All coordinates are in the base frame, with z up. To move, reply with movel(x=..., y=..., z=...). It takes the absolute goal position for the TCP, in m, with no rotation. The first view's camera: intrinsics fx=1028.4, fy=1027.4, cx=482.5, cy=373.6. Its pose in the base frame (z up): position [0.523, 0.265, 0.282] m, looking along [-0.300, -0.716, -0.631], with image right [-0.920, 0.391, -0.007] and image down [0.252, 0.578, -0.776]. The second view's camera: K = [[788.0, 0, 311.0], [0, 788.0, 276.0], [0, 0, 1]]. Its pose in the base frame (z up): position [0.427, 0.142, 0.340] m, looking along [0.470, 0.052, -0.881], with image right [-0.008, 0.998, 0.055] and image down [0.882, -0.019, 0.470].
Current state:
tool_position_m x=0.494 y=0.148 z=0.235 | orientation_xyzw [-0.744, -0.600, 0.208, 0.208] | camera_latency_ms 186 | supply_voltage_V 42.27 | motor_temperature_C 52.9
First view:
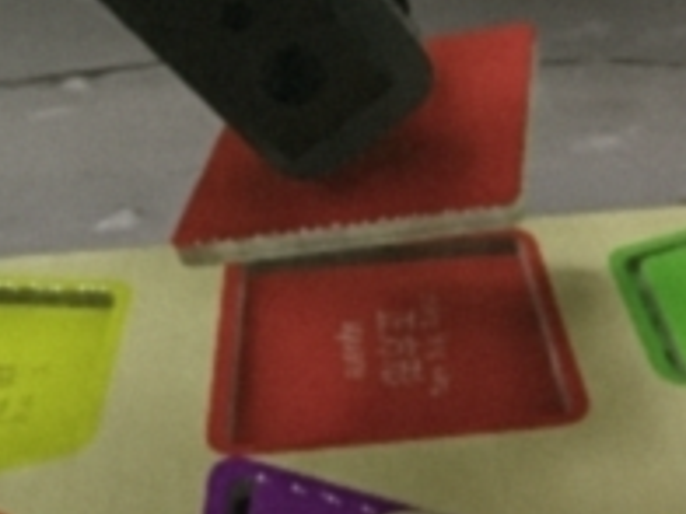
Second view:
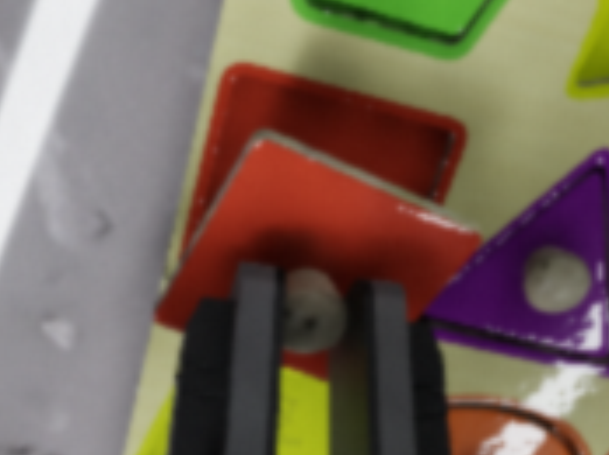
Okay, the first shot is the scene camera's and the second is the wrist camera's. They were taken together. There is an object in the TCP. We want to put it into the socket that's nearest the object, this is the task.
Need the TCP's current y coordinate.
0.148 m

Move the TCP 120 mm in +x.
movel(x=0.614, y=0.148, z=0.235)

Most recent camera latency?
186 ms

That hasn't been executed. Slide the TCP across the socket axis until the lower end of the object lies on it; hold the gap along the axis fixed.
movel(x=0.494, y=0.150, z=0.235)
